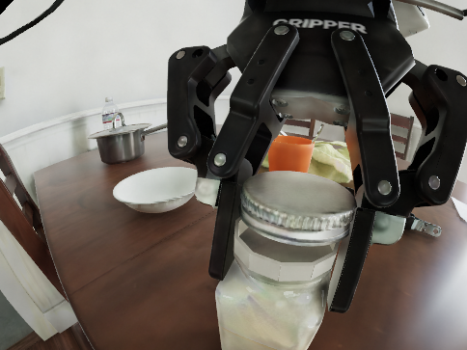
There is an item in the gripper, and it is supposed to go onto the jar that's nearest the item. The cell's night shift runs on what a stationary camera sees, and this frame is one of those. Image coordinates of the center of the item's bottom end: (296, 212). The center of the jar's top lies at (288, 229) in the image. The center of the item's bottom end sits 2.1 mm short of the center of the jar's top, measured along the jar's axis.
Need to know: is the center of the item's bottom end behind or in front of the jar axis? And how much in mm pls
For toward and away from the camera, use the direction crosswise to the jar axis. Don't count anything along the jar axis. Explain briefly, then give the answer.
Lower end at (296, 212), jar at (288, 229)
Gap along the axis ≈ 2.1 mm
Pushed straight on, it lands at (295, 217)
Its miss has a component of 13.1 px away from the viewer
Scale that way ≈ 1.39 px/mm
Offset = 13.1 / 1.39 = 9.4 mm
Answer: Behind, 9.4 mm
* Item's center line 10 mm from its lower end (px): (300, 188)
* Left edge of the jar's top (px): (236, 220)
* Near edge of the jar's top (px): (281, 265)
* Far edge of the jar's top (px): (292, 205)
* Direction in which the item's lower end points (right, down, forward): [-0.04, 0.86, 0.50]
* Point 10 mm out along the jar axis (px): (291, 203)
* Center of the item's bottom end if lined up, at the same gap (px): (289, 224)
